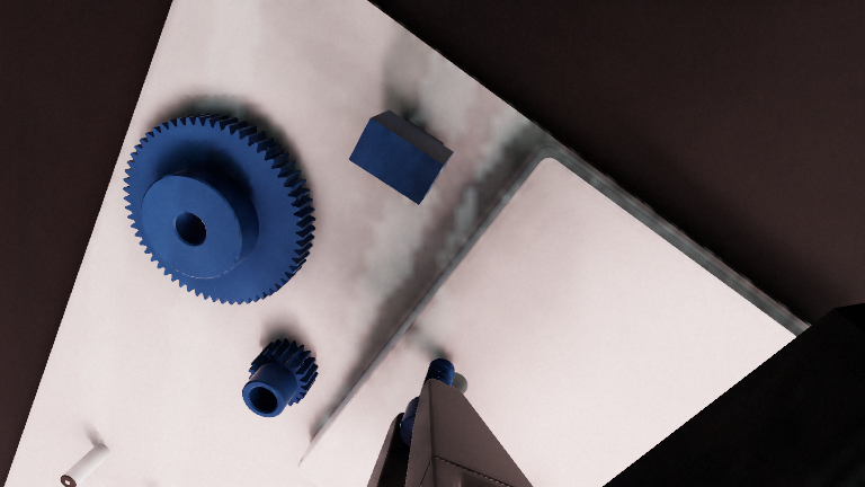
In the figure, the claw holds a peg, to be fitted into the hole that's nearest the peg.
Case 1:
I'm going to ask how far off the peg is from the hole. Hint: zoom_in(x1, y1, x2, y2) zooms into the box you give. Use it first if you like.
zoom_in(380, 300, 500, 420)
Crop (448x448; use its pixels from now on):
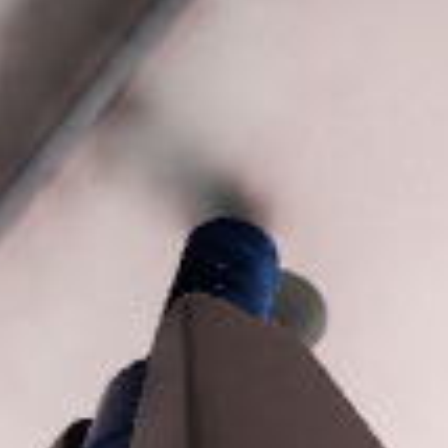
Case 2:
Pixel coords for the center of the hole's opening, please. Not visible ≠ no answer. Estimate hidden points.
(274, 312)
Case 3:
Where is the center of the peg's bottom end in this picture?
(232, 255)
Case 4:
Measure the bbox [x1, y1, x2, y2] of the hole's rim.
[223, 269, 326, 355]
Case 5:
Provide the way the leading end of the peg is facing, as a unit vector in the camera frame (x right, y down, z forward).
[0.19, -0.37, 0.91]
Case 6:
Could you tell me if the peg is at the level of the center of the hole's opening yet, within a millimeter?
No
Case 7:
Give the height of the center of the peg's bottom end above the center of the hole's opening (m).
0.0028
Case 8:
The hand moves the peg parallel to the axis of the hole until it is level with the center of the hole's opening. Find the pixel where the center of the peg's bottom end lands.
(238, 235)
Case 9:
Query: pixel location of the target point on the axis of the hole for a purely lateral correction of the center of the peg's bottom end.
(269, 333)
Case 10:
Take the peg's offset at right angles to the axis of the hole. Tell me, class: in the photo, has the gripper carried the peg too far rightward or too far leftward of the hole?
It has carried it too far leftward.
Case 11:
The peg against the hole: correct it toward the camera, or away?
away
